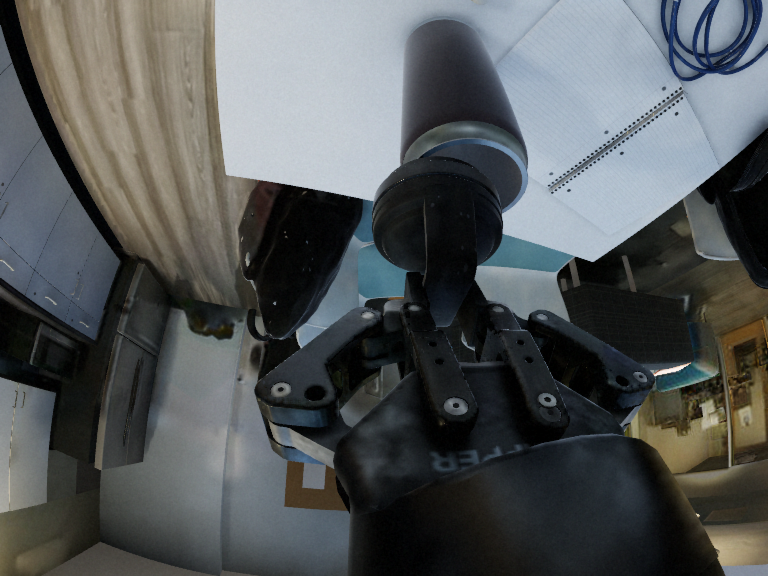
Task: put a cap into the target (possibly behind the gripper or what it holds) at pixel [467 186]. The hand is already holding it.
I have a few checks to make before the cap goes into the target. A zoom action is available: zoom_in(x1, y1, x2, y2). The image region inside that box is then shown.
zoom_in(290, 80, 590, 380)
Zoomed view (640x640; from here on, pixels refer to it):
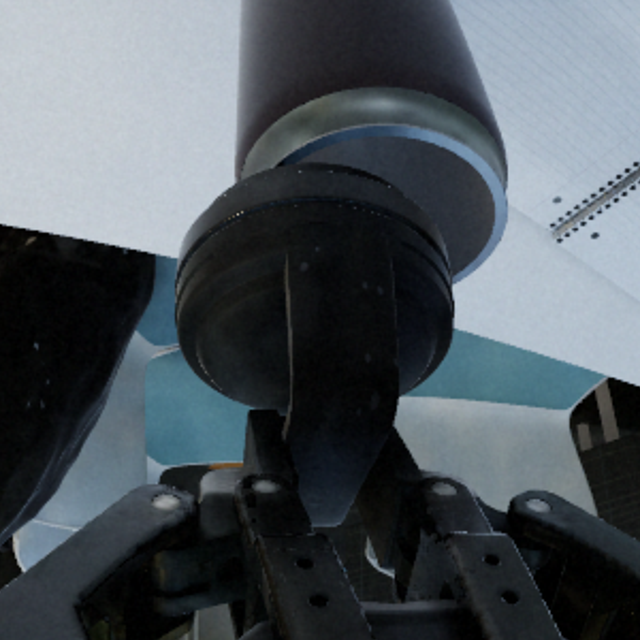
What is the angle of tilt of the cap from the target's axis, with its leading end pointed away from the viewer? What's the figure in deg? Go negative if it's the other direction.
4
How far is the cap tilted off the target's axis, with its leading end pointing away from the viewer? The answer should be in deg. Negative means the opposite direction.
4
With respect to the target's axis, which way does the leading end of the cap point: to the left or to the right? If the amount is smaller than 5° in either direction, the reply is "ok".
ok
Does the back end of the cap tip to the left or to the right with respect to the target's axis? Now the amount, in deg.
right, 1°
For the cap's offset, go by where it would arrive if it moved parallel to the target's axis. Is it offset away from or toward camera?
Away
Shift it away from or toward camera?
Toward
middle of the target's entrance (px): (379, 226)
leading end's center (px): (311, 255)
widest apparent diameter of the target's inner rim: 235 px
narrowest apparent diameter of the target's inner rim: 160 px
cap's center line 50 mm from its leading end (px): (318, 398)
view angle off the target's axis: 47°
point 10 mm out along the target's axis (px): (382, 251)
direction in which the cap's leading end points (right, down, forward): [0.06, -0.87, 0.48]
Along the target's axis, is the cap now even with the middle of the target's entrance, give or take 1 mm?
no
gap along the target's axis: 7.1 mm
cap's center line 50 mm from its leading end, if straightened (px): (317, 405)
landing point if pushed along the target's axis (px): (311, 237)
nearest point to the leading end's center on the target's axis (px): (381, 244)
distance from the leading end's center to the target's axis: 20.7 mm
